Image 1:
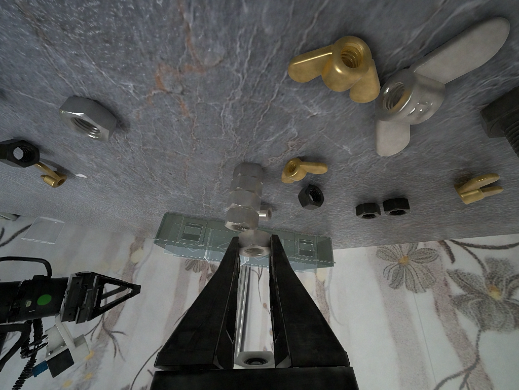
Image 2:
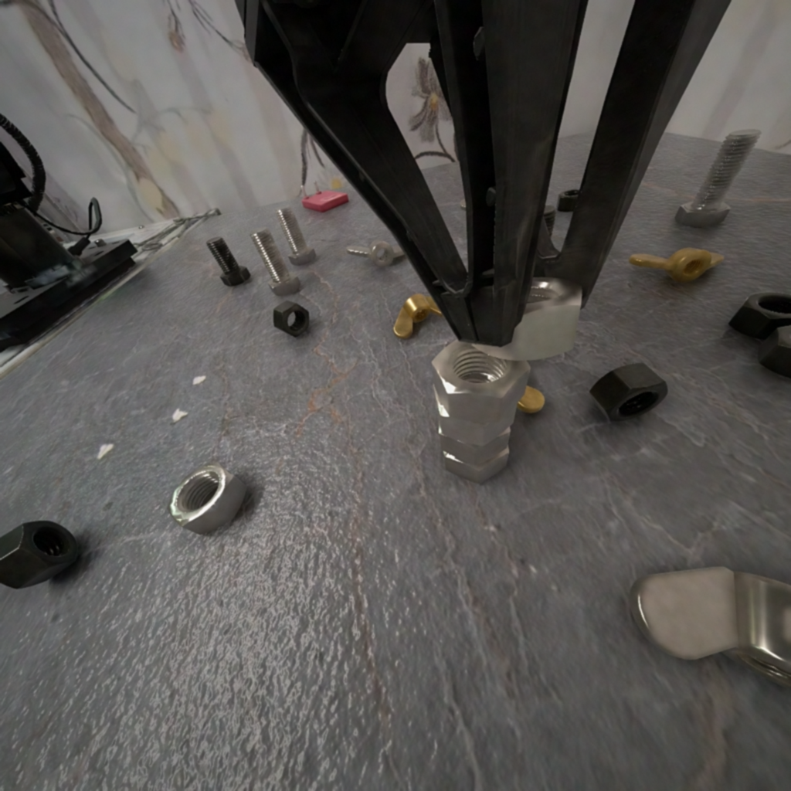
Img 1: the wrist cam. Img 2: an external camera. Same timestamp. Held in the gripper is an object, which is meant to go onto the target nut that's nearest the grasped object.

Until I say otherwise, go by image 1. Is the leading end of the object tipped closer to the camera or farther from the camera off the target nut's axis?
farther

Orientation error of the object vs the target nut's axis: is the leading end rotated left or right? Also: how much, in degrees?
left, 6 degrees

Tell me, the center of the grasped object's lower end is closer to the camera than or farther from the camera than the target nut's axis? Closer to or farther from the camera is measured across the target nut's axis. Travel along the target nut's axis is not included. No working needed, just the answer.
farther
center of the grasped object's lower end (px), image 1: [254, 236]
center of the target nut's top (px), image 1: [240, 228]
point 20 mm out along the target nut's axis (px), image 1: [236, 255]
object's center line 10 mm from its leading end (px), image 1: [254, 248]
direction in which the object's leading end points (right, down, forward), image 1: [-0.02, -0.80, 0.60]
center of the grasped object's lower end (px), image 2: [521, 340]
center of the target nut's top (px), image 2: [478, 360]
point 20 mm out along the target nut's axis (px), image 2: [482, 294]
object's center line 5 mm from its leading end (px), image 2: [523, 322]
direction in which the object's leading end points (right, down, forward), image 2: [0.18, 0.81, 0.56]
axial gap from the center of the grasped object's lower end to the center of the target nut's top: 3.6 mm
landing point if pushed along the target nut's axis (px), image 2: [519, 350]
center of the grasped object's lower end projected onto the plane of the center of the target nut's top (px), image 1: [254, 231]

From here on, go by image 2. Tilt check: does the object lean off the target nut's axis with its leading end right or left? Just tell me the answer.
right

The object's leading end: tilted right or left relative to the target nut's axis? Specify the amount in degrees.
right, 5 degrees
